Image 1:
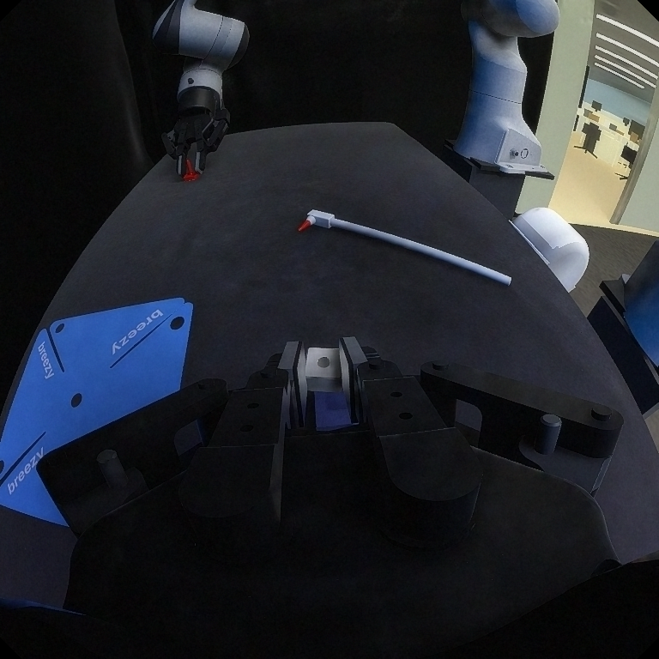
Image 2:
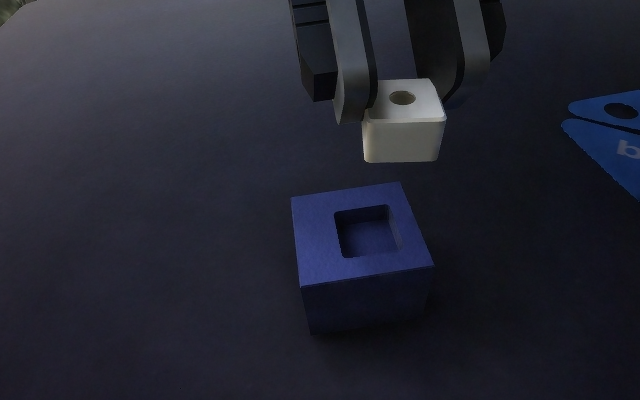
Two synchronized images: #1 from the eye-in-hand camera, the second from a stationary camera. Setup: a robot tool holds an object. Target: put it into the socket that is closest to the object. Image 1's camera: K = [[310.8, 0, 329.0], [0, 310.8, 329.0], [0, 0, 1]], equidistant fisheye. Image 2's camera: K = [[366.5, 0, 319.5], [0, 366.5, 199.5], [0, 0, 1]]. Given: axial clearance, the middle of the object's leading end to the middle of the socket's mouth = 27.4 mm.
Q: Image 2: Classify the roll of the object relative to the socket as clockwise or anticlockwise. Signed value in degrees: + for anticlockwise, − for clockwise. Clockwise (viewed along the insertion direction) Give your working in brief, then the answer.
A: Across its leading end, its midline runs from [362, 142] to [431, 140]
Matched to the socket, that would run from [363, 145] to [430, 136]
So it's rolled about 9° clockwise
Answer: -9

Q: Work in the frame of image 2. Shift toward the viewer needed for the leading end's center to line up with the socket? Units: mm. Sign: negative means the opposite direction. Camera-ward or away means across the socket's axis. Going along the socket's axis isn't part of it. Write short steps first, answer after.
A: Image 2: leading end at [397, 141], socket at [367, 229]
Image 1: leading end at [325, 377], socket at [340, 395]
Let g be the gap along the axis, d the offset away from image 2's camera, and s the offset to the right in image 2
s ≈ 6.3 mm
In image 2 it looks 21.8 mm out along the axis: 0.63 g + 0.78 d - 0.04 s = 21.8
In image 1 it looks 8.5 mm out along the axis: 0.47 g - 0.87 d + 0.16 s = 8.5
Solving: g = 27.4 mm, d = 6.2 mm
Answer: 6.2

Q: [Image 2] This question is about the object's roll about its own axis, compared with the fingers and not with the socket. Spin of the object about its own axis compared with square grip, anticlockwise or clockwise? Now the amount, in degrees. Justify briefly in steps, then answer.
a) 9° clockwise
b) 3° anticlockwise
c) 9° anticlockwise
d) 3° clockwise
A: Across its leading end, its midline runs from [362, 142] to [431, 140]
Square in the fingers, that would run from [363, 145] to [430, 136]
So it's rolled about 9° clockwise
Answer: a

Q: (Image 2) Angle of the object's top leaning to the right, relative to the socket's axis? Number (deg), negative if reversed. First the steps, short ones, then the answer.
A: Leading end at [397, 141]
10 mm back along its center line: [401, 105]
If it were straight, that would be at [400, 105]
The difference has a component of 0.9 px to the right
At about 4.57 px/mm, that's 0.9 / 4.57 = 0.2 mm
Its top leans asin(0.2 / 10) = 1° that way, so its leading end points to the left
Answer: 1
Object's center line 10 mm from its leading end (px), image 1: [324, 364]
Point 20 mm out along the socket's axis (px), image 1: [341, 376]
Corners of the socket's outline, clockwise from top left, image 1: [324, 382], [354, 380], [358, 407], [326, 410]
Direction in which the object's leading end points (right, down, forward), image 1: [0.04, 0.66, 0.75]
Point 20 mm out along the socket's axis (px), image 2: [368, 179]
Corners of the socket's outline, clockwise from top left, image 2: [332, 212], [388, 203], [405, 249], [342, 259]
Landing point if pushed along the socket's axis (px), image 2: [390, 214]
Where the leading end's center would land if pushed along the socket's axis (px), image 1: [327, 403]
